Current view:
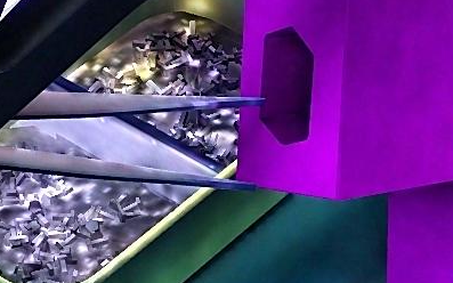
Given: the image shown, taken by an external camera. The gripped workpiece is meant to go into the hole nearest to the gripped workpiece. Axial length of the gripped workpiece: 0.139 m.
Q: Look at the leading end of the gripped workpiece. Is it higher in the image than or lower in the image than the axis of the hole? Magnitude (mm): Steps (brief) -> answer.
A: Leading end at (259, 144), hole at (286, 85)
Gap along the axis ≈ 2.1 mm
Pushed straight in, it lands at (267, 143)
Its miss has a component of 55.0 px down in the image
Scale that way ≈ 6.44 px/mm
Offset = 55.0 / 6.44 = 8.5 mm
=> Lower, 8.5 mm
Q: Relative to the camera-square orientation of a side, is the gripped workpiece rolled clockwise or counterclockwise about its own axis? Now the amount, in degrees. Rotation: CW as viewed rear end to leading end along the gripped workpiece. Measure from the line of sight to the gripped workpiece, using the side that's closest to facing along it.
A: Clockwise, 2°
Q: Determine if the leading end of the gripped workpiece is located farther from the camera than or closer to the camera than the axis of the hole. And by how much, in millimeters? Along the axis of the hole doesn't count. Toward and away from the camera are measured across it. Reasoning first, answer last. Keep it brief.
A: Leading end at (259, 144), hole at (286, 85)
Gap along the axis ≈ 2.1 mm
Pushed straight in, it lands at (267, 143)
Its miss has a component of 26.2 px farther from the camera
Scale that way ≈ 5.23 px/mm
Offset = 26.2 / 5.23 = 5.0 mm
=> Farther, 5.0 mm
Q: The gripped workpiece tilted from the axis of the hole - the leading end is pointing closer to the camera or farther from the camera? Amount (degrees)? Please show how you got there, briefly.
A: If it were straight, the gripped workpiece would be seen about 37° from end-on
It's seen about 32° from end-on
Its rear end leans 37 - 32 = 5° closer to the camera, so its leading end points farther from the camera
=> Farther, 5°
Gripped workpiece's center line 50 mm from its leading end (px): (62, 133)
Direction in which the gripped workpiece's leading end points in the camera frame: [0.44, 0.03, 0.90]
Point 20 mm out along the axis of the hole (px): (207, 94)
